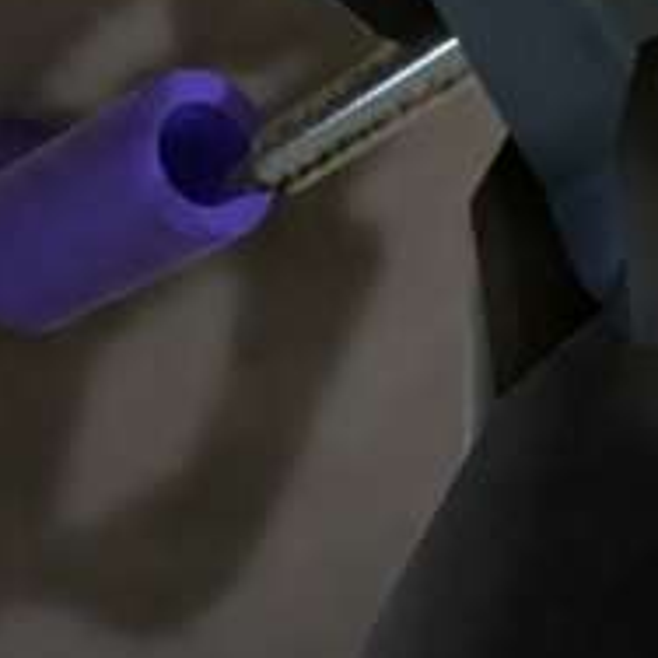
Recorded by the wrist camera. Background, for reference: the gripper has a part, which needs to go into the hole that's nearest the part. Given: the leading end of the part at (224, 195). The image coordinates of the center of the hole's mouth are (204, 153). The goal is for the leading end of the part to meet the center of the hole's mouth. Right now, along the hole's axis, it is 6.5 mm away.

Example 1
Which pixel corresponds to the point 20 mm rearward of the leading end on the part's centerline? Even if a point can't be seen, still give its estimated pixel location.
(323, 132)
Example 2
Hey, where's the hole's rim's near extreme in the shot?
(164, 174)
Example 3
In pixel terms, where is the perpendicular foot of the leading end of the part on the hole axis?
(233, 138)
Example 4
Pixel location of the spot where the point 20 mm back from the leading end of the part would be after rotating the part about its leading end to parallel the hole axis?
(317, 146)
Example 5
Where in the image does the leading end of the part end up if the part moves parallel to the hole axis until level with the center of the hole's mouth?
(195, 210)
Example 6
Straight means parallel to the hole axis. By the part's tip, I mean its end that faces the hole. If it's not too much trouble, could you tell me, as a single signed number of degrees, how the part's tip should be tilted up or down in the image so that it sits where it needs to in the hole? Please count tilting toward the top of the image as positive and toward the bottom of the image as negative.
+4°
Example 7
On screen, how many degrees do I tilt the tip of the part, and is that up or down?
4°, up
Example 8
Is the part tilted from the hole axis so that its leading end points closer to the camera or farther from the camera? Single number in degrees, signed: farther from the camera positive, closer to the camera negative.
-6
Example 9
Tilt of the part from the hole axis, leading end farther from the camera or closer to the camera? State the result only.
Closer
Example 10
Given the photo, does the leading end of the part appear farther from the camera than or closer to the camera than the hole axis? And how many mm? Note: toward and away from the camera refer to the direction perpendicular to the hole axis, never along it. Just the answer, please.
5 mm closer
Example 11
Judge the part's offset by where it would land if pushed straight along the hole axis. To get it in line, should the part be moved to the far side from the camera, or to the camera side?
To the far side from the camera, 5 mm.
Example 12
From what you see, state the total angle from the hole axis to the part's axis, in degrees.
7
